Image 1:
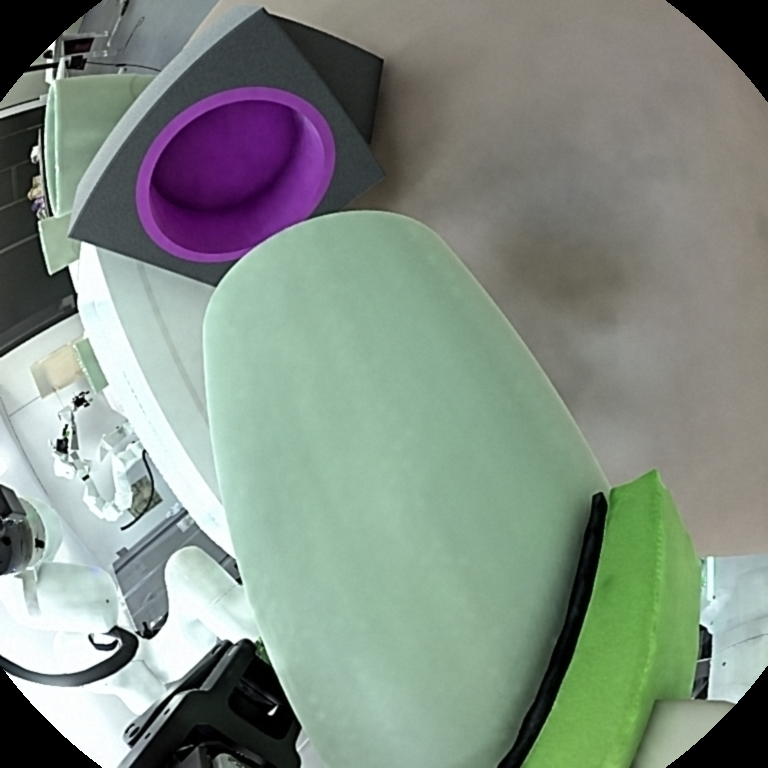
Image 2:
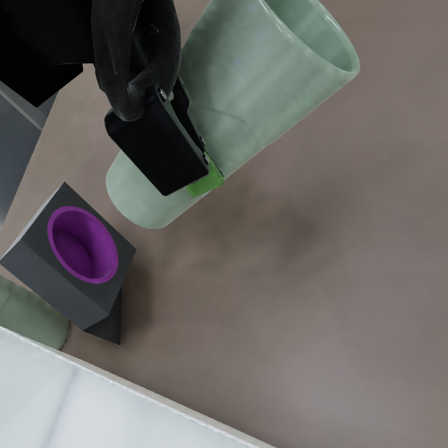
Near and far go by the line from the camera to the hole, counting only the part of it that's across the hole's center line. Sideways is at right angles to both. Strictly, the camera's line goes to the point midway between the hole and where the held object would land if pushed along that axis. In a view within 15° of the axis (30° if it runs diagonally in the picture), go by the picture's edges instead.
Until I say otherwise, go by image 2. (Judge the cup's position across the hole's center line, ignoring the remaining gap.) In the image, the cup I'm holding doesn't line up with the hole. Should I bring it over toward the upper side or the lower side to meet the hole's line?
lower

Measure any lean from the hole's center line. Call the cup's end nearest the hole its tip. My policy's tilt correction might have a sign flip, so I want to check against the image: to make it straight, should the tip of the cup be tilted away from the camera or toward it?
The tip should be tilted toward the camera.

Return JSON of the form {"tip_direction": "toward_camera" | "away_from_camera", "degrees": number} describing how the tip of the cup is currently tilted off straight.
{"tip_direction": "away_from_camera", "degrees": 6.7}

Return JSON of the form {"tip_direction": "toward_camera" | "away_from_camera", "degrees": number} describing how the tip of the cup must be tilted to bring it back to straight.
{"tip_direction": "toward_camera", "degrees": 6.7}

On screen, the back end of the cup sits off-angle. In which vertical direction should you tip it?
Down

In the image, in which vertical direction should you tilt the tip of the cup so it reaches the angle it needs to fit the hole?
Up

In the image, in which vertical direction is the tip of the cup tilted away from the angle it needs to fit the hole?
Down

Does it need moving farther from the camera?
No.

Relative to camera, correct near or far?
Near

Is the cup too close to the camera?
No.
